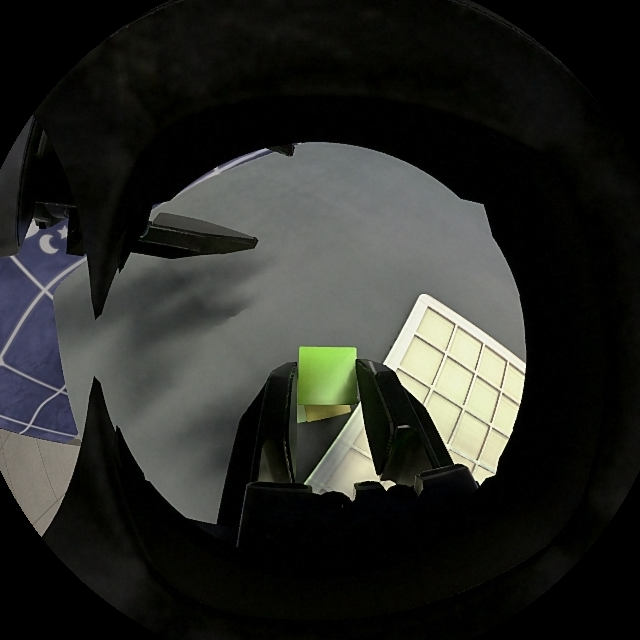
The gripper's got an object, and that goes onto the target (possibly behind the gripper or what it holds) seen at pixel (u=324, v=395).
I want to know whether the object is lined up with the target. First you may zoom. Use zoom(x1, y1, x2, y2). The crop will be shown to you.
zoom(240, 330, 360, 450)
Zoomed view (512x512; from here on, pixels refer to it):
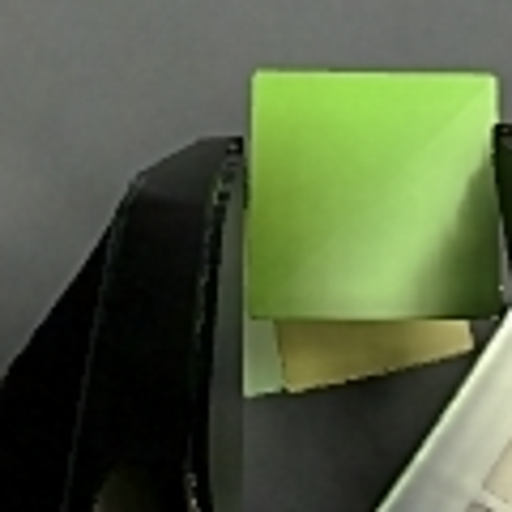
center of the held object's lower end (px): [373, 197]
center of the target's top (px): [361, 280]
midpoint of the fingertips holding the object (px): [374, 158]
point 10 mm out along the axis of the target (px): [367, 266]
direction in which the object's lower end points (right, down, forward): [-0.04, 0.34, 0.94]
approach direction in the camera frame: [-0.07, 0.47, 0.88]
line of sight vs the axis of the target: 11.6°
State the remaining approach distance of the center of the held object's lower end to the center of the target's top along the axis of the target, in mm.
Hard to tell from nearly end-on: about 29 to 45 mm. A side view would help.
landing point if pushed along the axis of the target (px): [349, 264]
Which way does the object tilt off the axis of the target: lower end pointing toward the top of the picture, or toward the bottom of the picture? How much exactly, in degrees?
8.3° up
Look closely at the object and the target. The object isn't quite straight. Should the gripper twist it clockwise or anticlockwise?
anticlockwise
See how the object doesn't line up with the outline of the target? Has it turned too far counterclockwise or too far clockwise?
clockwise
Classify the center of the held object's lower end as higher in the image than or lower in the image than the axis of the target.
higher
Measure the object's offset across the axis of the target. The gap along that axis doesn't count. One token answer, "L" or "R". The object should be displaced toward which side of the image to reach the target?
R
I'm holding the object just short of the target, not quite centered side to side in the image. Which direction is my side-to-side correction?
Rightward.
